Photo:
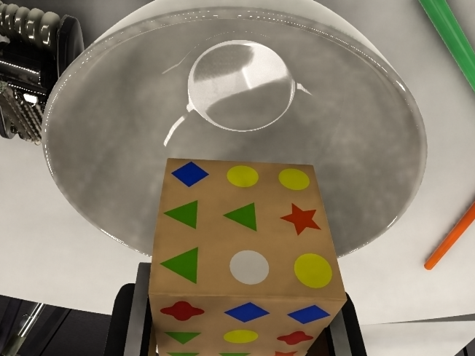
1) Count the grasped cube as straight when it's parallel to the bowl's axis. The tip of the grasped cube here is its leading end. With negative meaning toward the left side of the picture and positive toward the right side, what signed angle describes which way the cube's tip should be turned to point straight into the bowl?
+4°
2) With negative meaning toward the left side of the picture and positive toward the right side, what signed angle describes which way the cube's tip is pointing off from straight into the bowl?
-4°
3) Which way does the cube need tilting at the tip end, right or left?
Right
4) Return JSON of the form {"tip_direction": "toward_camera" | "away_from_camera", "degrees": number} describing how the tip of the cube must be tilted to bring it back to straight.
{"tip_direction": "toward_camera", "degrees": 5}
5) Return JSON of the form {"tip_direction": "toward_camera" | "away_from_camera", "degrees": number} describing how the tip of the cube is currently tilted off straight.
{"tip_direction": "away_from_camera", "degrees": 5}
